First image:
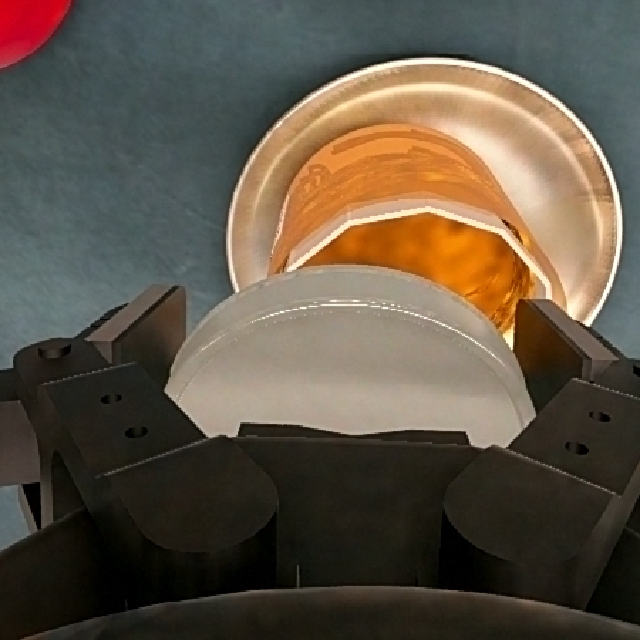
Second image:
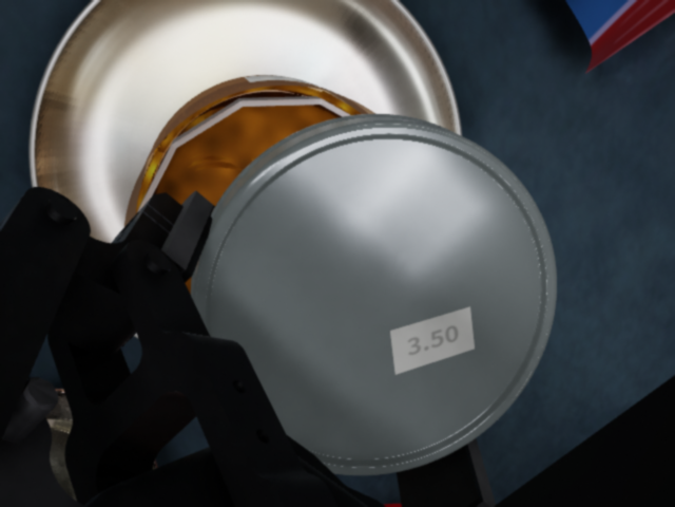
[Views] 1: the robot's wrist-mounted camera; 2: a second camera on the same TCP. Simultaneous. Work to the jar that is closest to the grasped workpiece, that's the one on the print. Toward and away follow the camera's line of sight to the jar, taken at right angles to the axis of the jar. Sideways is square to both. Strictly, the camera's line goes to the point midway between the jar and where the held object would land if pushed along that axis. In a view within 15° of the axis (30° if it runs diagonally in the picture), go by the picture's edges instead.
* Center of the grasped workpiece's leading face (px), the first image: x=345, y=420
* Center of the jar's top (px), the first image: x=412, y=339
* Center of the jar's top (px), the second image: x=286, y=246
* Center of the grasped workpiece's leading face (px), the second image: x=370, y=292
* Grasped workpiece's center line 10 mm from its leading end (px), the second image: x=380, y=306
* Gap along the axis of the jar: 22.2 mm
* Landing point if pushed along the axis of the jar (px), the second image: x=352, y=266
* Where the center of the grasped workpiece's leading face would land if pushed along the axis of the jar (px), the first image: x=346, y=360
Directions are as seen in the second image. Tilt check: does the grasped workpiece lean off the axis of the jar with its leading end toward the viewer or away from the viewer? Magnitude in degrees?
0°
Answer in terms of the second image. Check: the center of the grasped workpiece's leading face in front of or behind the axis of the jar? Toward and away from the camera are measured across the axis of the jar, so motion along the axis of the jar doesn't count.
Behind
